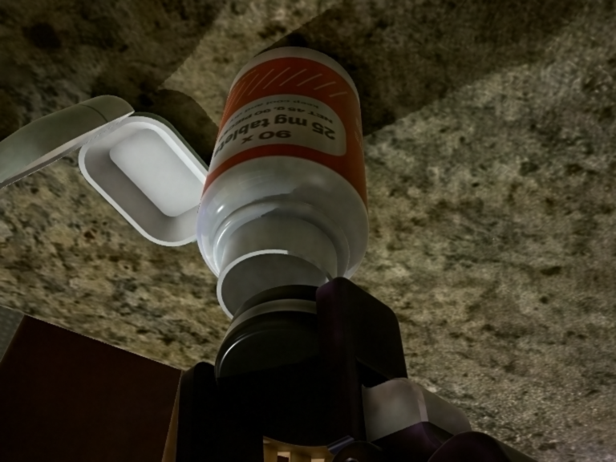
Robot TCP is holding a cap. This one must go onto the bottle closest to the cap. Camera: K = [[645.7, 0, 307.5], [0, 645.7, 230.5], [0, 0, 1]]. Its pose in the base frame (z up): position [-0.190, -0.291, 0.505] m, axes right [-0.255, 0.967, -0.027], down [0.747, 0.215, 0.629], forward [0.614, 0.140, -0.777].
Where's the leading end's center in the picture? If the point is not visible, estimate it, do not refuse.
x=307, y=348
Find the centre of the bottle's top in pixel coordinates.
x=277, y=295
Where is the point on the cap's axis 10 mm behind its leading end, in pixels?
x=300, y=377
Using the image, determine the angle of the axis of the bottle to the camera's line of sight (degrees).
45 degrees
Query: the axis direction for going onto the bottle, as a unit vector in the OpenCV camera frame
[0.03, -0.63, 0.78]
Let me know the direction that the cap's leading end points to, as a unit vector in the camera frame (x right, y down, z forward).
[0.17, -0.53, 0.83]
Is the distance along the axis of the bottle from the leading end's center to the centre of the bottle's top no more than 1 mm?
no
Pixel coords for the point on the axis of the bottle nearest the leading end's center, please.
x=273, y=338
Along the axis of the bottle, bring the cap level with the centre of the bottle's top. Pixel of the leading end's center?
x=309, y=305
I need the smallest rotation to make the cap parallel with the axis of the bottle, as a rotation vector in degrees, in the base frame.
[-10, 4, 0]
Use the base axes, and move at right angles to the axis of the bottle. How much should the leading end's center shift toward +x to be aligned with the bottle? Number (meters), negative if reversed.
-0.0011
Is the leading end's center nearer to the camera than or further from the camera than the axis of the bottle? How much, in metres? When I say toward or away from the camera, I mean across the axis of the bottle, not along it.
further, 0.0028 m
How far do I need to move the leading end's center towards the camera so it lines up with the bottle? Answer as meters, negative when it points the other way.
0.0028
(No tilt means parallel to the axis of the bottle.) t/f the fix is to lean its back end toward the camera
false
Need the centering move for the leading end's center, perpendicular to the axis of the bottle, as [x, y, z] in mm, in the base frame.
[-1.1, -9.0, 0.0]
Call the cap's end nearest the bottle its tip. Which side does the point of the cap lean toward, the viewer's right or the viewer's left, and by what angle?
The viewer's right, 8°
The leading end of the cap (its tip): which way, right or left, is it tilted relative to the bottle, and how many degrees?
Right, 8°
